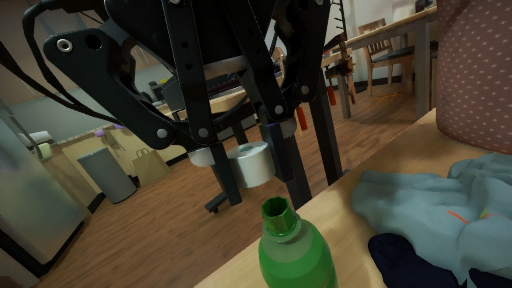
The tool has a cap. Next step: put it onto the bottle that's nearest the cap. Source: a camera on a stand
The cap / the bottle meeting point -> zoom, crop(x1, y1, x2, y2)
crop(180, 90, 350, 260)
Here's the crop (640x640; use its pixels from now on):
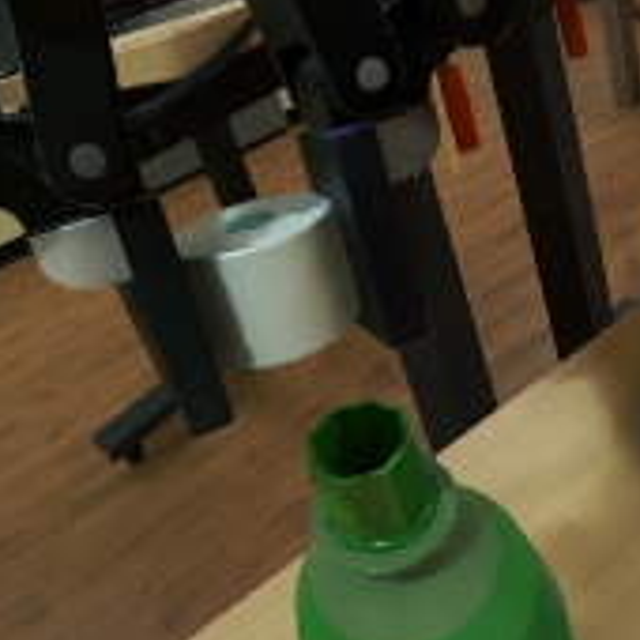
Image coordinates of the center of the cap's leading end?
(281, 325)
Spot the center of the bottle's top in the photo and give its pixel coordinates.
(356, 438)
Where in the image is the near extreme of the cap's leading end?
(294, 363)
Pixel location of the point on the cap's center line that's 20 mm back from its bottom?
(249, 224)
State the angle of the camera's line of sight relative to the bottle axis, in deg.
49°
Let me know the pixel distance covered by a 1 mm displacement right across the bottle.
4.7
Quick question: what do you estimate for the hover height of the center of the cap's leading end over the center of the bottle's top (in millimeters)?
36.8 mm
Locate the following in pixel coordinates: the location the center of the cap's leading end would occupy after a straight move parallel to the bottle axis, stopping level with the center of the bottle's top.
(341, 475)
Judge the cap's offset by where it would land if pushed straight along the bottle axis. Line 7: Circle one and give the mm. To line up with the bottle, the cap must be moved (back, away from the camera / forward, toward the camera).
Back, away from the camera, 8.1 mm
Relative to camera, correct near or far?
Far
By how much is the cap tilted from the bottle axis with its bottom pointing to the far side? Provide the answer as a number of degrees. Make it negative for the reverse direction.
-5
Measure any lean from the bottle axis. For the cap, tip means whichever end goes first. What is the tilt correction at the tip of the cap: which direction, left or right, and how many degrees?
Right, 4°
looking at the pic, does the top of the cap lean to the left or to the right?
right
